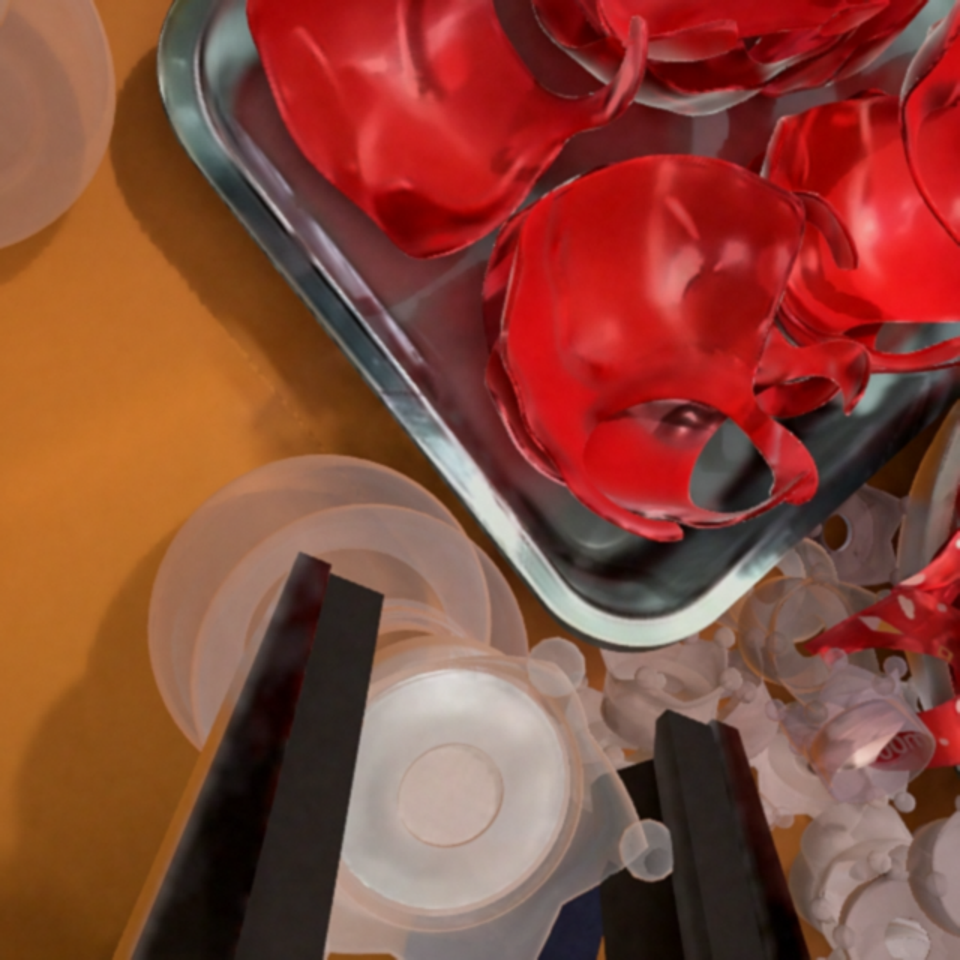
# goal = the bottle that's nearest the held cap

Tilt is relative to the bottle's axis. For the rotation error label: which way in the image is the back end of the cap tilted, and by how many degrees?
Left, 5°

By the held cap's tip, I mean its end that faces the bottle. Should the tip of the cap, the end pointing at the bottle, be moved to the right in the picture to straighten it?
No

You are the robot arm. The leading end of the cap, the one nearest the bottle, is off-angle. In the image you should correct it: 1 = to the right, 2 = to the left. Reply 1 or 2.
2

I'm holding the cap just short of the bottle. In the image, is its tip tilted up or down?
Up

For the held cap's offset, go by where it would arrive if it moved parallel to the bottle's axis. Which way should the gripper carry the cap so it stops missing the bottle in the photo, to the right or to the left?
It should carry it to the right.

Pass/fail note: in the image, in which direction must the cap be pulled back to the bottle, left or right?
Right

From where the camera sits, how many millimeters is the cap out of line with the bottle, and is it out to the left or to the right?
1.2 mm, to the left

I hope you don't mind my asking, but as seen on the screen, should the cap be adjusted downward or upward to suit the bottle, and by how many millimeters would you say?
Downward, 1.5 mm

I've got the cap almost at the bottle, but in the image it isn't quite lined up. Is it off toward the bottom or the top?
top

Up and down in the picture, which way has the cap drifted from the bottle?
Up
